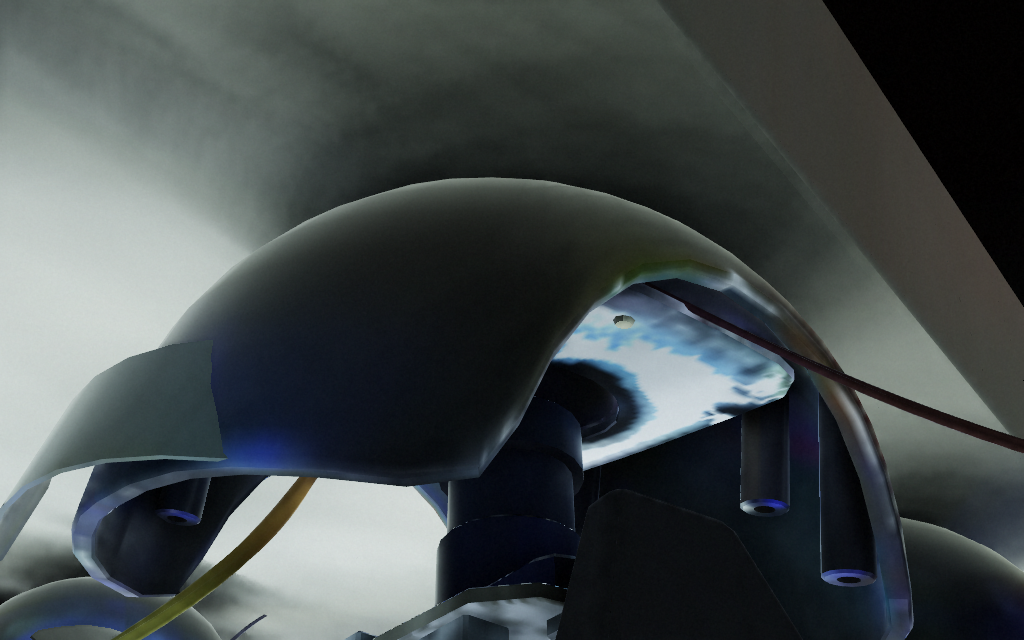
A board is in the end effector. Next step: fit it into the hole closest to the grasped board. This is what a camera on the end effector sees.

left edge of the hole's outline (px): (412, 392)
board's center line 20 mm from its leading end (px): (511, 593)
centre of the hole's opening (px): (515, 404)

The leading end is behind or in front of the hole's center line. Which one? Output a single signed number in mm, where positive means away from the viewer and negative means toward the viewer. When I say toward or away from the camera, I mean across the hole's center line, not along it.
0.1
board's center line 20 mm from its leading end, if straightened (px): (490, 605)
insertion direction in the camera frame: [0.11, -0.88, 0.46]
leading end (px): (510, 431)

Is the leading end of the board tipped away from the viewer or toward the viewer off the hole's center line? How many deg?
away, 12 deg

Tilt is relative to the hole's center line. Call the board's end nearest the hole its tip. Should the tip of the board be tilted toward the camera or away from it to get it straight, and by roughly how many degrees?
Toward the camera, 12°
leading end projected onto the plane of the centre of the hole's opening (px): (513, 404)

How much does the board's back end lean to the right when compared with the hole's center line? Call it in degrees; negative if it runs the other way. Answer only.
6

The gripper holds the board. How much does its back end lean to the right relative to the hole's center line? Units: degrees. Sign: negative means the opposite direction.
6
